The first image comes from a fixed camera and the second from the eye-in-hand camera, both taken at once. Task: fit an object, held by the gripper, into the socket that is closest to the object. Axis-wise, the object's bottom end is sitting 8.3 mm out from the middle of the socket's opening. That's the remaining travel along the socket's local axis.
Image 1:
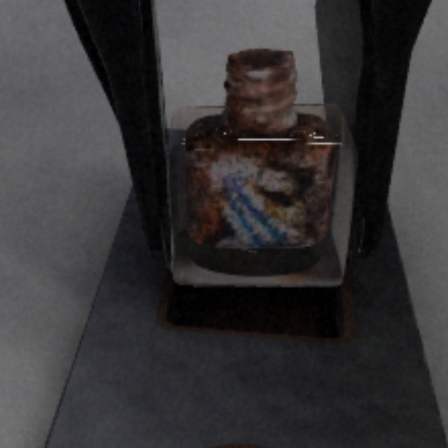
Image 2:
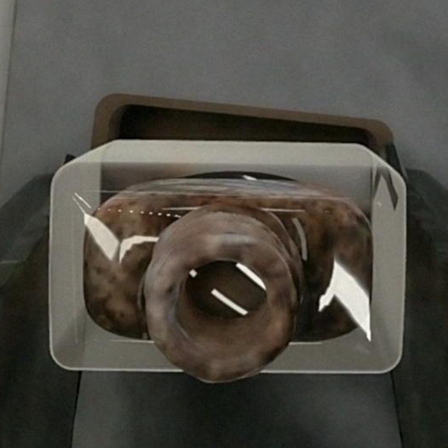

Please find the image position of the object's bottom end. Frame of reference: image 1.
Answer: [254, 260]

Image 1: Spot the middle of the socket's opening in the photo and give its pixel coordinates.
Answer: [254, 294]

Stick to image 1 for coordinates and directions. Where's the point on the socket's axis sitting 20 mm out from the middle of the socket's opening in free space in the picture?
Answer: [257, 221]

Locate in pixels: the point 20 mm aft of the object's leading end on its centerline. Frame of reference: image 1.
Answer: [256, 180]

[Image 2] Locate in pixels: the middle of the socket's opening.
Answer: [237, 198]

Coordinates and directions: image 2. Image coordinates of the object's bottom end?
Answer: [236, 219]

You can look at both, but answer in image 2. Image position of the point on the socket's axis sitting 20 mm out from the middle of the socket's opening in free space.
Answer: [233, 217]

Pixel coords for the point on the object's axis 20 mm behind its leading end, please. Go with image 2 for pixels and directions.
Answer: [231, 249]

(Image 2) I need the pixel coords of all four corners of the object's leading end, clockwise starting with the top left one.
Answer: [103, 138], [372, 143], [368, 298], [101, 295]

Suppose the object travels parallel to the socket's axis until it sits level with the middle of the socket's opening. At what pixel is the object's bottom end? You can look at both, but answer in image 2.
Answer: [238, 211]

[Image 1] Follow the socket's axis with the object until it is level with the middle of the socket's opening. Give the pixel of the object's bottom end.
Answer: [253, 289]

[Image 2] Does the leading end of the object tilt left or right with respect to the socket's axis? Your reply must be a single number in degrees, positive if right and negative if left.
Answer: 0

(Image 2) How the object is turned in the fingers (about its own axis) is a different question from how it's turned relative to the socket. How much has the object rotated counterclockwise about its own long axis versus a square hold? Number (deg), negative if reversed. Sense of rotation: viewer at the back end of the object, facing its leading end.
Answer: -2

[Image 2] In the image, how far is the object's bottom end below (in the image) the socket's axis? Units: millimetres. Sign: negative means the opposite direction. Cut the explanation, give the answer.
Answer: 1.8

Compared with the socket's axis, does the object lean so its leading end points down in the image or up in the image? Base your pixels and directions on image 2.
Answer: Up

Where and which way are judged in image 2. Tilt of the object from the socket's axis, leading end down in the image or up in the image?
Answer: Up

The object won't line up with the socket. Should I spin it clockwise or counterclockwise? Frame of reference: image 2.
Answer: Spin it 5° clockwise.

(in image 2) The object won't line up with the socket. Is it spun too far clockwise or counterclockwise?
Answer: It's spun 5° too far counterclockwise.
